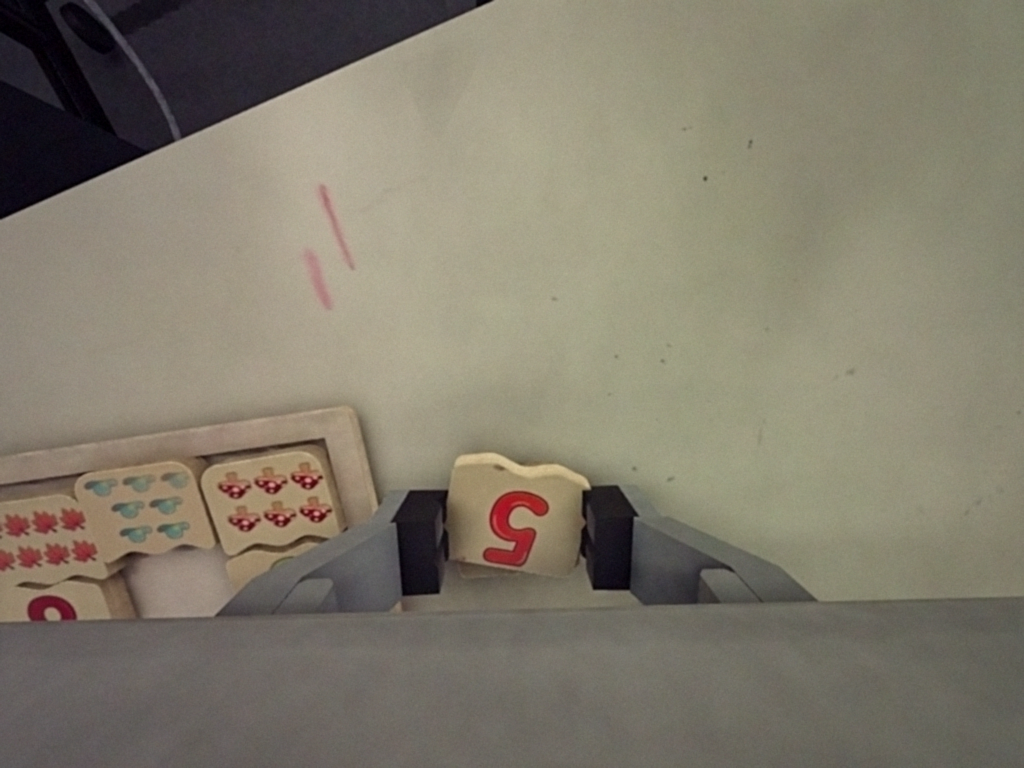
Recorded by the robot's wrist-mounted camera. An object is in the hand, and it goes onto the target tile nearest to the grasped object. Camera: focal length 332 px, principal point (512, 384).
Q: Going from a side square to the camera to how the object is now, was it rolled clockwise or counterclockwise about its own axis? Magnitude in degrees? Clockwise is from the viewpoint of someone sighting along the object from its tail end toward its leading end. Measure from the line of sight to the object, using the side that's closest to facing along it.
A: 13° clockwise
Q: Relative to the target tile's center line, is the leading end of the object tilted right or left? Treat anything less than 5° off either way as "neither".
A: neither
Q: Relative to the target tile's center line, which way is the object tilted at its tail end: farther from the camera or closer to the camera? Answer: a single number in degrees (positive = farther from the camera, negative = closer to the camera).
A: 1
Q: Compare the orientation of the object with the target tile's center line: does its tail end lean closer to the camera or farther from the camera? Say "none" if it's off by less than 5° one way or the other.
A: none
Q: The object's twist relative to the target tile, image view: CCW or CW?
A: CW
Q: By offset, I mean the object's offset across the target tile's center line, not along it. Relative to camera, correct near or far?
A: Far
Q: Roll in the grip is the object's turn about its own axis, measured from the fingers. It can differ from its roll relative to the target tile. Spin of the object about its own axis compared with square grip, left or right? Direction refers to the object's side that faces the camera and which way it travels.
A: Right
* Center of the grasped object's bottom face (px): (514, 507)
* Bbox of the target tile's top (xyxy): [449, 480, 580, 578]
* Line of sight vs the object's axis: 31°
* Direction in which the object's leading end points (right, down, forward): [-0.01, -0.18, 0.98]
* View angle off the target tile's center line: 33°
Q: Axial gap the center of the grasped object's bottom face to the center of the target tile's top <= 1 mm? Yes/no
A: No
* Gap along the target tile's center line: 3.3 mm
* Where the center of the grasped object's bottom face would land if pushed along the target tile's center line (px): (514, 501)
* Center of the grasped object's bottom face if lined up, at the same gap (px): (516, 537)
